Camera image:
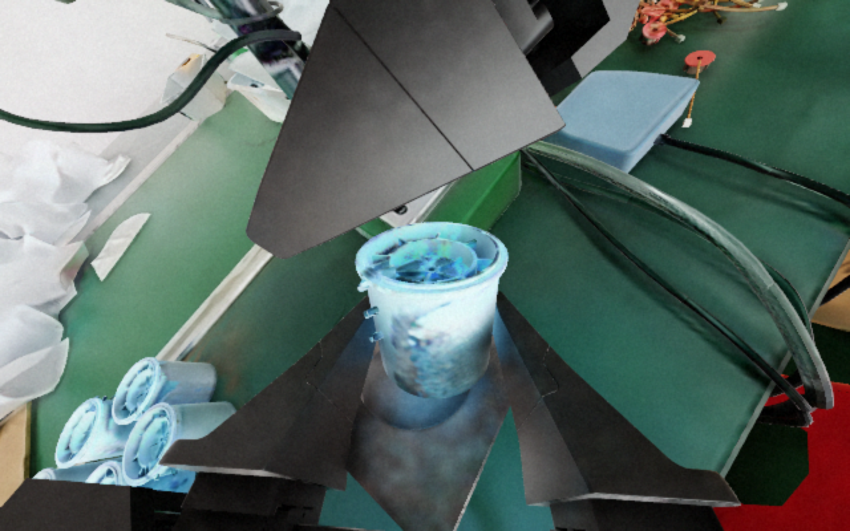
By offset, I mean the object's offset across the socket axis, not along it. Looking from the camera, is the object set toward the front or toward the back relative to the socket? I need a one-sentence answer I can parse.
It is set toward the back.
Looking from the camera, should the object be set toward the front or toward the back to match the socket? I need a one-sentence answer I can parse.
It should be set toward the front.
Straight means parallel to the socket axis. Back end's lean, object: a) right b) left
b
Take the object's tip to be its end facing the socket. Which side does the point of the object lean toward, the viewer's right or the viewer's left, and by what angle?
The viewer's right, 1.6°
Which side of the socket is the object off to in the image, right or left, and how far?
Right, 10.0 mm
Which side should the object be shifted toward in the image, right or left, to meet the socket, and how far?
Left, 10.0 mm
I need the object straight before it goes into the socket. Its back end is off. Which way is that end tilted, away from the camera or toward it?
Away from the camera.
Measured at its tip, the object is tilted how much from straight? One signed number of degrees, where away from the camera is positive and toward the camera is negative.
-11.0°
